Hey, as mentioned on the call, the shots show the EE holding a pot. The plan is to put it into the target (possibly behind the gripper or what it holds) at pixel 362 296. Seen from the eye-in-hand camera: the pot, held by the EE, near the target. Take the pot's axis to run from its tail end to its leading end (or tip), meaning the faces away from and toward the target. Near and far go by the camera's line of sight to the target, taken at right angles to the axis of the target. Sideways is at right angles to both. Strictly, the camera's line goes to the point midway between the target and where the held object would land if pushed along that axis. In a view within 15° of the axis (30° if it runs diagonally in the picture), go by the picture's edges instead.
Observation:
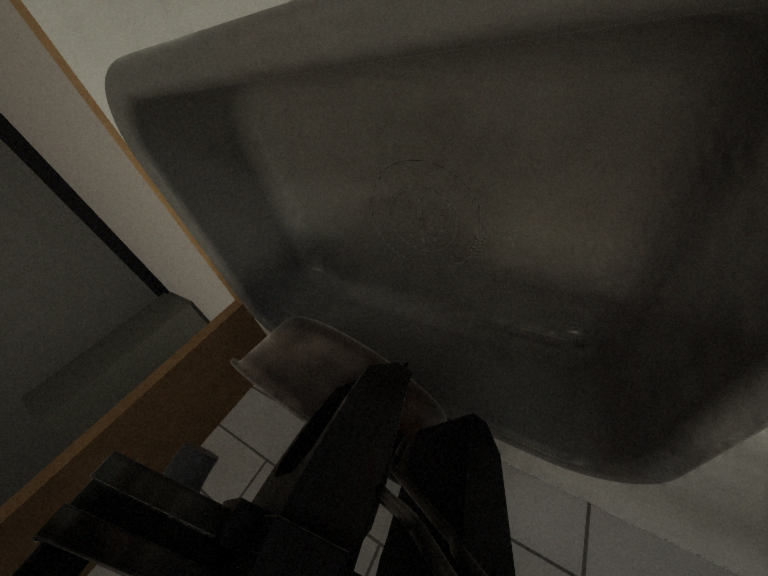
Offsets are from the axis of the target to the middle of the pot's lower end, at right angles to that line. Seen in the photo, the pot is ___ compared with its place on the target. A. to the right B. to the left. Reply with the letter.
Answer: A

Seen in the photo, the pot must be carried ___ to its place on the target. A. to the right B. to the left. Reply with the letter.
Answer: B

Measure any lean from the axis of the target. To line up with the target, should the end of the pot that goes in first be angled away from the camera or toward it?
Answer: away

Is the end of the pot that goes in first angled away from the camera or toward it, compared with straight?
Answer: toward

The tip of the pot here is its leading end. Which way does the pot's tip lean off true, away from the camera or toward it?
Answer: Toward

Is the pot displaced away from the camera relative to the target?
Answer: Yes

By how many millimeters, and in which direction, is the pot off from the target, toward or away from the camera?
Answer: 26.0 mm away from the camera

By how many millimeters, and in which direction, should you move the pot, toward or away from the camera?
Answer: 26.0 mm toward the camera
